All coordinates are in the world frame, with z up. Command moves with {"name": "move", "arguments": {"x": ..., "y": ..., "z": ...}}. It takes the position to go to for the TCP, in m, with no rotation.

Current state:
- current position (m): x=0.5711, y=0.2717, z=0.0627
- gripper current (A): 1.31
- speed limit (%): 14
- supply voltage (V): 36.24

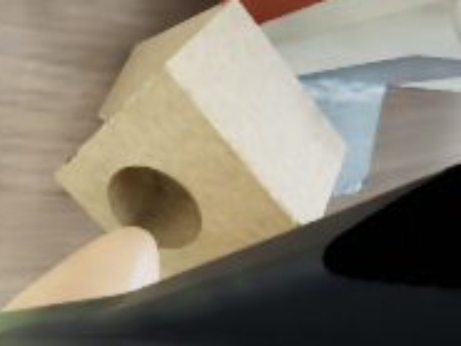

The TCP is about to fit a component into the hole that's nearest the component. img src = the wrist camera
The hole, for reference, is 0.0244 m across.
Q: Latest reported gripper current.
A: 1.31 A

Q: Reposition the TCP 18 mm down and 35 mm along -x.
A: {"name": "move", "arguments": {"x": 0.5361, "y": 0.2717, "z": 0.0447}}
